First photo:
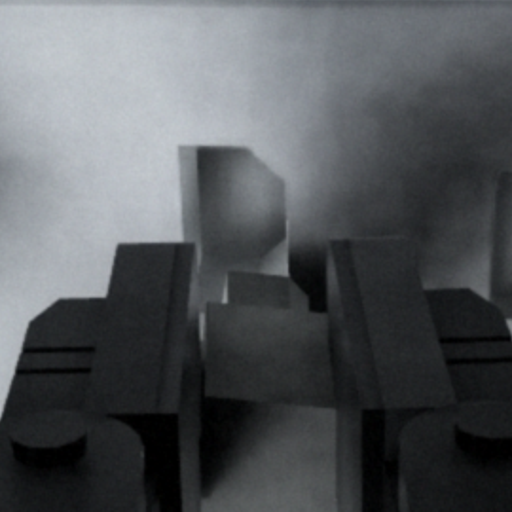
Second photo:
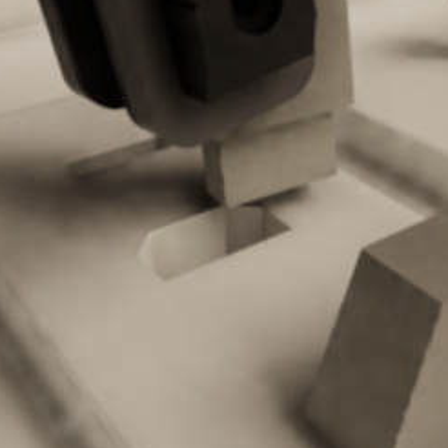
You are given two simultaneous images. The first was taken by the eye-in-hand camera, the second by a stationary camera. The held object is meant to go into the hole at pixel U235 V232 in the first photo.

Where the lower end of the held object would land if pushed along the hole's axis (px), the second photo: (269, 200)
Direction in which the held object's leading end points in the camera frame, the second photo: [0.10, 0.96, 0.26]
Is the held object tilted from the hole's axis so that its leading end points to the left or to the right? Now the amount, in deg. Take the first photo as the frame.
Left, 6°
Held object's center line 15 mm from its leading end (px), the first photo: (260, 432)
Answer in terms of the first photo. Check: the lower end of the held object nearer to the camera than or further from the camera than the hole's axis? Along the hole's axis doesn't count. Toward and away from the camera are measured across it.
Further
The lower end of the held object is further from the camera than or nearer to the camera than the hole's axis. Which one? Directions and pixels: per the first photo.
Further
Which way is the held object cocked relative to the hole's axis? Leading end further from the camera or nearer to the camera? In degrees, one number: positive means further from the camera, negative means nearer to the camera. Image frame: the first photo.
+3
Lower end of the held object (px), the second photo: (269, 180)
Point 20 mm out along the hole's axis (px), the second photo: (203, 88)
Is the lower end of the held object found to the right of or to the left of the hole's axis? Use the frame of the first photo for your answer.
Right
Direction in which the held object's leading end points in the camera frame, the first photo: [0.02, -0.51, 0.86]
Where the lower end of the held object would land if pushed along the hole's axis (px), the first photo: (261, 329)
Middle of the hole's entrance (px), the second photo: (208, 234)
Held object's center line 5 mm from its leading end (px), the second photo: (265, 145)
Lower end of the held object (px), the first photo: (258, 346)
